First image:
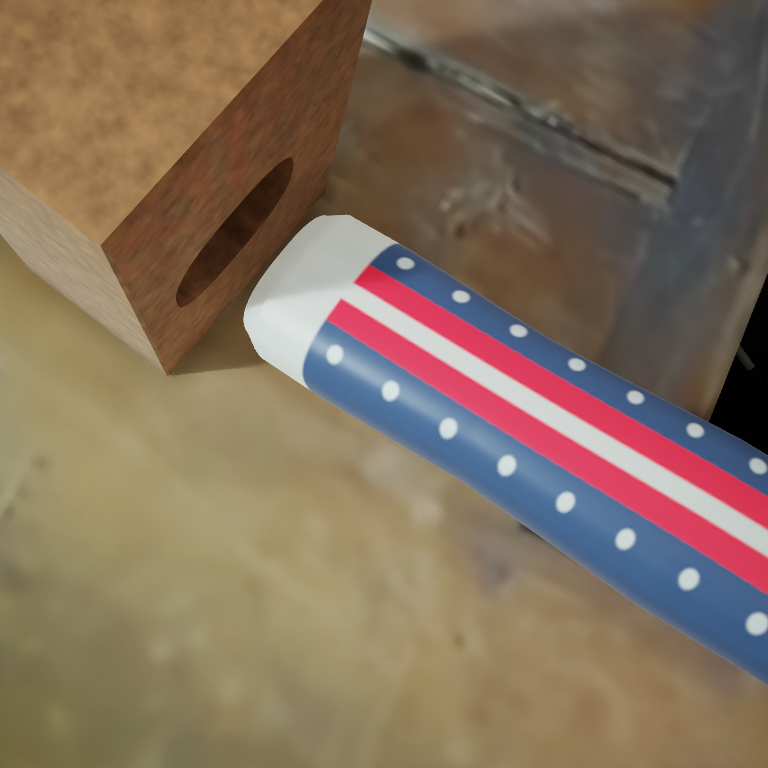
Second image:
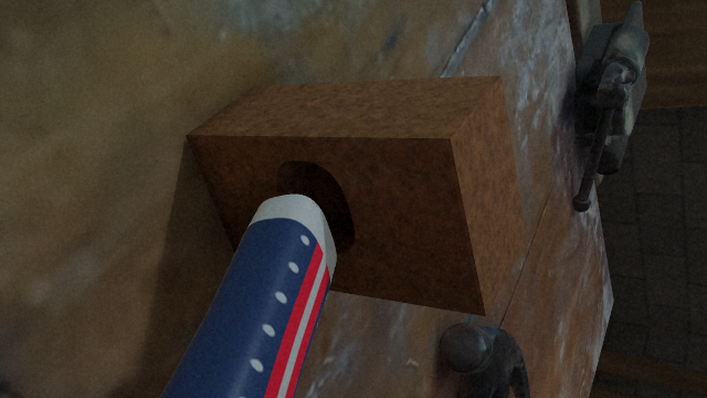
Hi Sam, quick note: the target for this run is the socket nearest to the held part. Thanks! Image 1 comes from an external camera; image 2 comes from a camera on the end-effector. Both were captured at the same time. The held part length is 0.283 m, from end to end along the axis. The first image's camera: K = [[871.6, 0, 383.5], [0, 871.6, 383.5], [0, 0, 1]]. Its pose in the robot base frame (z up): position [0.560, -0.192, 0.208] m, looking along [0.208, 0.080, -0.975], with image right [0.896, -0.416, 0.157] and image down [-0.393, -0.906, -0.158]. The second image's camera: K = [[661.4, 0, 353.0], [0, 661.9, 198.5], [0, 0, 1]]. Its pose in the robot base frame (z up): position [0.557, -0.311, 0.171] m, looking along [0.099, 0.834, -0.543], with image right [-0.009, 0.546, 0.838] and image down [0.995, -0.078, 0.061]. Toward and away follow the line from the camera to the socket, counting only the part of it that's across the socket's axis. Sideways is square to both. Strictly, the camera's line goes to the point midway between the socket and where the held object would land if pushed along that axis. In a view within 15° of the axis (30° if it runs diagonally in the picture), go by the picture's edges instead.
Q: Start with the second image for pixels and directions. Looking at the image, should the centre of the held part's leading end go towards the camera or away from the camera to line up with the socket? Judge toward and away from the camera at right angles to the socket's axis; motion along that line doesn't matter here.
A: away
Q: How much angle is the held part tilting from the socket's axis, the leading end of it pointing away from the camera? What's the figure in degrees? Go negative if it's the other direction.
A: 15.6
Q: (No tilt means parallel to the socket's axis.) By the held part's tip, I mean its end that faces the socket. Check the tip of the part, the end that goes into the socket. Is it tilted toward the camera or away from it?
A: Away from it
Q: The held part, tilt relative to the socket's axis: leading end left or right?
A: left
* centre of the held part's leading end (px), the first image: (286, 274)
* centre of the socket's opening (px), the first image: (236, 233)
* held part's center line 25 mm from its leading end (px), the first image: (393, 341)
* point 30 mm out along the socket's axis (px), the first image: (360, 330)
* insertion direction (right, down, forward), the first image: [-0.79, -0.62, -0.03]
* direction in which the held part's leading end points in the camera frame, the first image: [-0.80, -0.52, 0.31]
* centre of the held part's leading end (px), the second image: (301, 229)
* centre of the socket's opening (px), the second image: (314, 208)
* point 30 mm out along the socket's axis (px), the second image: (260, 265)
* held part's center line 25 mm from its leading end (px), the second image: (279, 281)
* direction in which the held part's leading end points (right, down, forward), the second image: [0.17, -0.53, 0.83]
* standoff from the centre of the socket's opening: 12.8 mm
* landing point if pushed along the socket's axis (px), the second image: (322, 206)
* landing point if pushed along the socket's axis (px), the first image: (232, 232)
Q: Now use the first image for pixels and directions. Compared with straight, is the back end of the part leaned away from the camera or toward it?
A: Toward the camera
